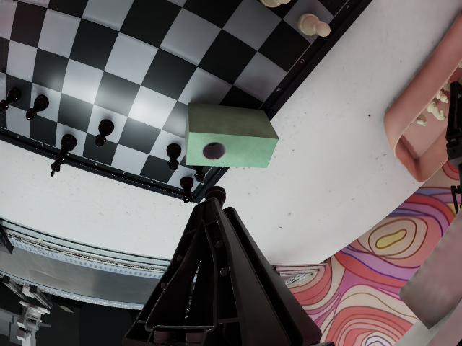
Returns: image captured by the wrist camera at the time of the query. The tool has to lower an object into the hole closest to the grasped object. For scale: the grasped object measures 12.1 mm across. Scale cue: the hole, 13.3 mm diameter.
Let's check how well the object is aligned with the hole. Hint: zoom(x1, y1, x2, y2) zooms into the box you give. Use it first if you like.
zoom(170, 130, 270, 230)
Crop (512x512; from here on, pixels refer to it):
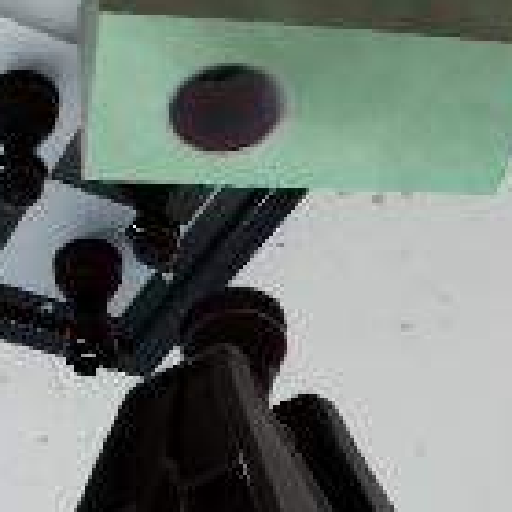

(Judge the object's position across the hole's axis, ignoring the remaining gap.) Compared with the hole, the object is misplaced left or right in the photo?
Left

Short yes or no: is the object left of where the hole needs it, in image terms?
Yes
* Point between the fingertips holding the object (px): (228, 406)

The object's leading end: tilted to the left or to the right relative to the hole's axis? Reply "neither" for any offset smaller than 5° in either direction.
neither

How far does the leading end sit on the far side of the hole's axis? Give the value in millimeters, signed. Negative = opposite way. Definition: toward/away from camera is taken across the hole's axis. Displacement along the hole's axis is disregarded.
+9.6

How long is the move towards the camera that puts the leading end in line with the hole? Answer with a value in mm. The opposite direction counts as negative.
+9.6
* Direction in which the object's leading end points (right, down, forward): [-0.19, -0.69, 0.70]
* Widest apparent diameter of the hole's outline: 112 px
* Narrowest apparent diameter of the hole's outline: 85 px
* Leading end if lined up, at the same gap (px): (251, 259)
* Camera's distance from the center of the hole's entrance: 13.4 cm
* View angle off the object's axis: 50°
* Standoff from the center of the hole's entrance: 24.0 mm
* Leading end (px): (229, 321)
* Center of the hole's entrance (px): (225, 110)
